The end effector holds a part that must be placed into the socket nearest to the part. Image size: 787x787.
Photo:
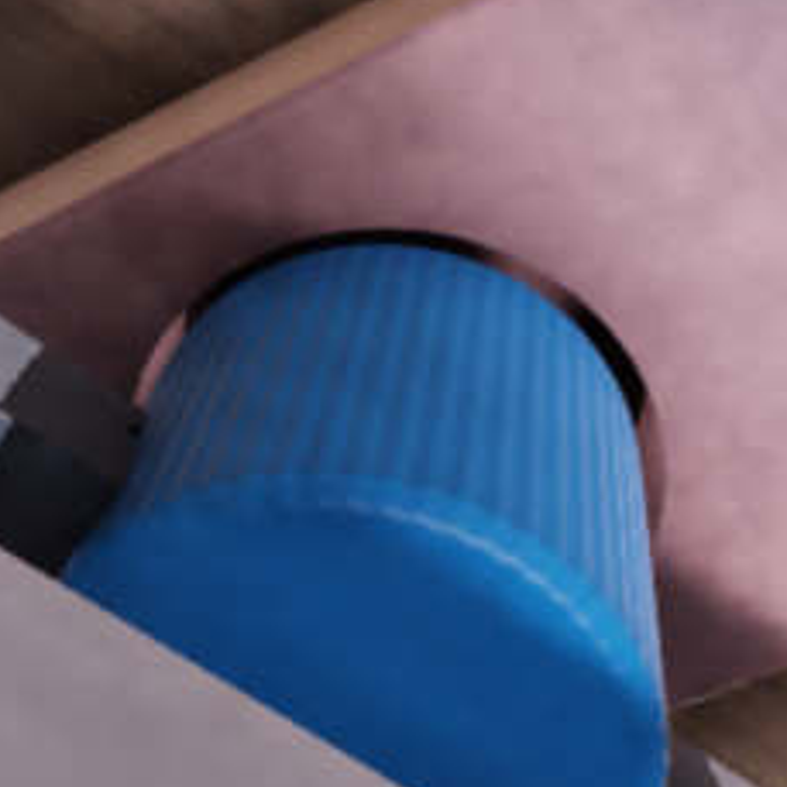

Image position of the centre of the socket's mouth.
[393, 478]

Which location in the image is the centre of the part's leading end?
[389, 472]

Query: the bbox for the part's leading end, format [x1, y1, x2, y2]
[146, 245, 638, 674]

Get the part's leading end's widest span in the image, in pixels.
494

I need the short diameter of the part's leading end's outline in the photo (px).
425

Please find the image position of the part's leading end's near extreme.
[428, 248]

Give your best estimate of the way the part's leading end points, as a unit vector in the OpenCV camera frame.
[0.07, -0.33, 0.94]

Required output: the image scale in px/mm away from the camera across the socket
10.1

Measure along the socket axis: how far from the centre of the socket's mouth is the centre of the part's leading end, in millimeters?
2 mm

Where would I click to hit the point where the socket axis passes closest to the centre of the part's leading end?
[391, 492]

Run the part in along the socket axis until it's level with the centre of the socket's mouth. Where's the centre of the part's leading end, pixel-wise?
[391, 458]

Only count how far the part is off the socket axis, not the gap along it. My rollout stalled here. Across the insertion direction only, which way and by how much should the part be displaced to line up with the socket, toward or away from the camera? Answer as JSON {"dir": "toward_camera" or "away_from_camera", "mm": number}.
{"dir": "away_from_camera", "mm": 2}

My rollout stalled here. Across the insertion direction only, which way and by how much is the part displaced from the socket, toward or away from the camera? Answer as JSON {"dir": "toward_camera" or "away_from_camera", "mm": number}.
{"dir": "toward_camera", "mm": 2}
